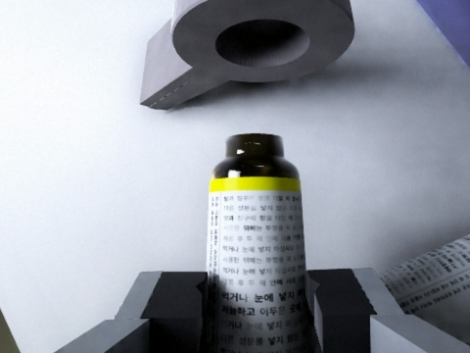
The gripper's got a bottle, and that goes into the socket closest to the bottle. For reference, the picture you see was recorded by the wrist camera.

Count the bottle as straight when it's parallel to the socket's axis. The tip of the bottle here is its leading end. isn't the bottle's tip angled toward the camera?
yes
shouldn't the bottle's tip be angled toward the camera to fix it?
no
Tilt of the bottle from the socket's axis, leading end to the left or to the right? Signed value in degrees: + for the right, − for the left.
+1
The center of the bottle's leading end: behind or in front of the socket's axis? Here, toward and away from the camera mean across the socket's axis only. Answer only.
Behind
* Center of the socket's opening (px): (262, 46)
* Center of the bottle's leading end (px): (254, 139)
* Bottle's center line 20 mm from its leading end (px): (255, 219)
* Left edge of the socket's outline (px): (215, 47)
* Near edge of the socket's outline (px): (261, 19)
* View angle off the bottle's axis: 79°
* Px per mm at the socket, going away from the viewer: 1.8
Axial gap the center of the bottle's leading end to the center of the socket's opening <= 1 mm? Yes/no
No
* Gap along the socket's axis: 25.0 mm
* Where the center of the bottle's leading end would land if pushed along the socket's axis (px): (252, 59)
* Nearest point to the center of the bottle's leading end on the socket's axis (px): (265, 131)
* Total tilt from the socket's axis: 3°
